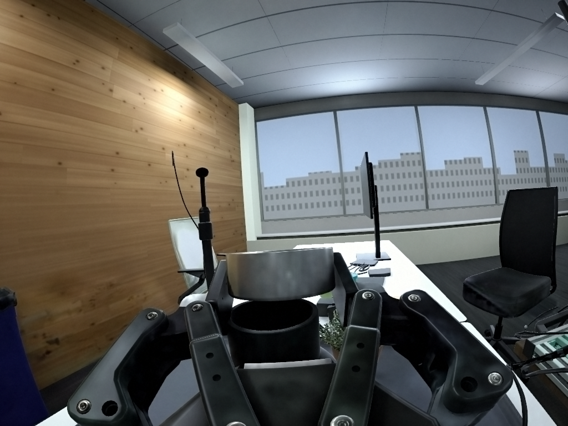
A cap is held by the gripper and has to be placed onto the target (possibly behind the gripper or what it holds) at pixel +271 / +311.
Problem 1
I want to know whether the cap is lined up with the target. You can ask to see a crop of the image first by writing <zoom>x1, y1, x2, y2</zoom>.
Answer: <zoom>220, 196, 450, 426</zoom>
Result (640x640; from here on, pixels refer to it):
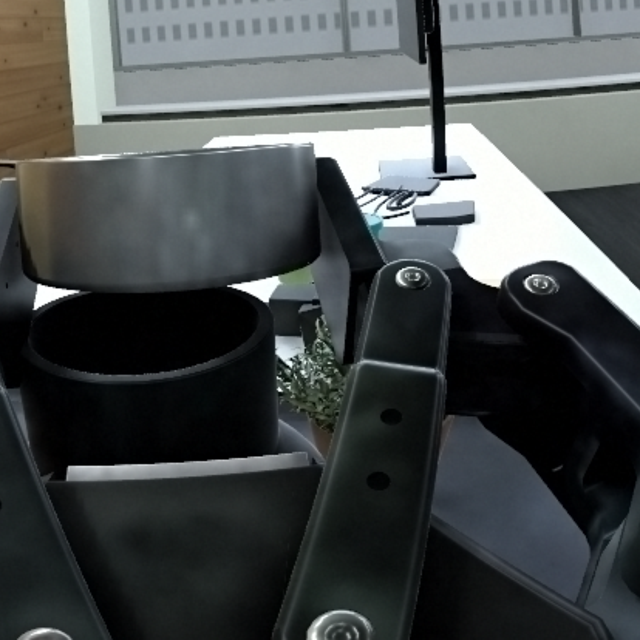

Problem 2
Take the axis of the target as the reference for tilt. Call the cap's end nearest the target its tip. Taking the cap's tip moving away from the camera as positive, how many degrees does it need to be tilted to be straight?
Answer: 10°

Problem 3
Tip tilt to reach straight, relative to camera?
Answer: 10° away from the camera.

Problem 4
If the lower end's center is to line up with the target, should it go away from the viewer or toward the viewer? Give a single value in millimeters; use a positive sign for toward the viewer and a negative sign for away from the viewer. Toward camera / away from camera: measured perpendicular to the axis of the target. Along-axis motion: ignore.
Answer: 5.7

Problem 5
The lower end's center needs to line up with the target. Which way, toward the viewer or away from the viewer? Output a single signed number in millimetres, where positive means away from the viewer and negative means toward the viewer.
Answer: -5.7

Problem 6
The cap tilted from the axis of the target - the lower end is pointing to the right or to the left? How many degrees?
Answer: Left, 1 degree

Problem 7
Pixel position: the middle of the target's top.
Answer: (142, 323)

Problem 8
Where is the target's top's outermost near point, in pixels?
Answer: (144, 382)

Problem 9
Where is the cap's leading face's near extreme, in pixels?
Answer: (179, 293)

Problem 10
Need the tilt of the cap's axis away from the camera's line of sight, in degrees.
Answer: 82 degrees

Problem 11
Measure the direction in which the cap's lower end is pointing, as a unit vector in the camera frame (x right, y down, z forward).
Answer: [0.07, 0.99, -0.15]

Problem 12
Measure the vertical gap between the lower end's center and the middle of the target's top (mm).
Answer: 8.7 mm

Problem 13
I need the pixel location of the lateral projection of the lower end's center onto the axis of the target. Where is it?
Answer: (138, 279)

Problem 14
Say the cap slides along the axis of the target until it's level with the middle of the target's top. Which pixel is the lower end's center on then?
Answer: (176, 308)
